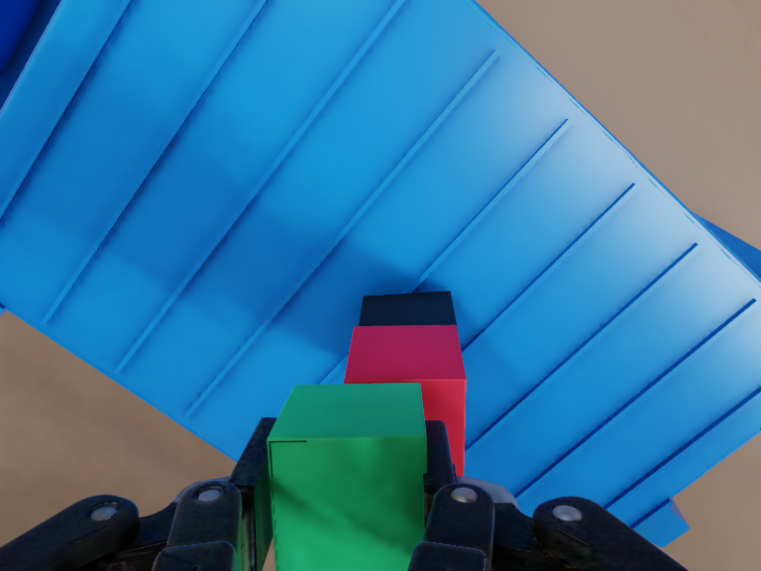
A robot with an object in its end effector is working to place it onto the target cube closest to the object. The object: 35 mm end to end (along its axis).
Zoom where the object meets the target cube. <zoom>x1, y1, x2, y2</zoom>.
<zoom>190, 161, 600, 571</zoom>
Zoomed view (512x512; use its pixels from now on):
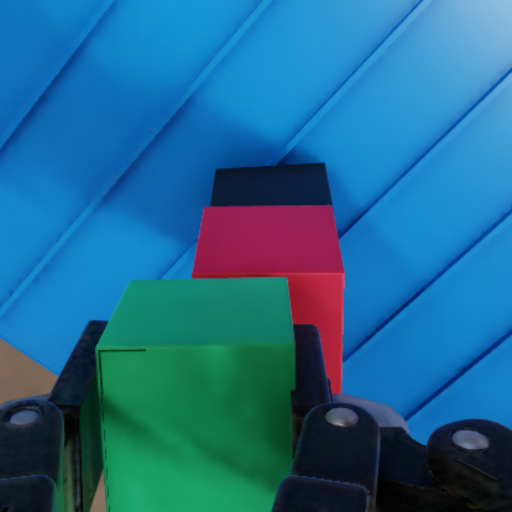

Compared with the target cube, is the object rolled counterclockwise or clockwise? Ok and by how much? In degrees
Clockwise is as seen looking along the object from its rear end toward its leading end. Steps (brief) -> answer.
Across its leading end, its midline runs from (133, 353) to (288, 350)
Matched to the target cube, that would run from (133, 353) to (288, 351)
So it's rolled about 0°
Answer: 0 deg

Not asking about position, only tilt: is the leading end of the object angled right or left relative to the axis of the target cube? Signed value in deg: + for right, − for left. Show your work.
Leading end at (210, 352)
30 mm back along its center line: (200, 422)
If it were straight, that would be at (199, 451)
The difference has a component of 0.1 px left
At about 5.34 px/mm, that's 0.1 / 5.34 = 0.0 mm
Its rear end leans asin(0.0 / 30) = 0° that way
Answer: 0

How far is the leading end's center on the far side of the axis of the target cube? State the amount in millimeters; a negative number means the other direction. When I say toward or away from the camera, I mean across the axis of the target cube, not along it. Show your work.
Leading end at (210, 352), target cube at (269, 336)
Gap along the axis ≈ 8.8 mm
Pushed straight on, it lands at (213, 328)
Its miss has a component of 4.9 px to the near side
Scale that way ≈ 3.5 px/mm
Offset = 4.9 / 3.5 = 1.4 mm
Answer: -1.4

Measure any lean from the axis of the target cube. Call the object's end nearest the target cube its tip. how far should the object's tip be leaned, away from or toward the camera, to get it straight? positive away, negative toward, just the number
-12°

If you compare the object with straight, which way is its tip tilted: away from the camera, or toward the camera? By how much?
Away from the camera, 12 degrees
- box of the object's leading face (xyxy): [129, 276, 290, 424]
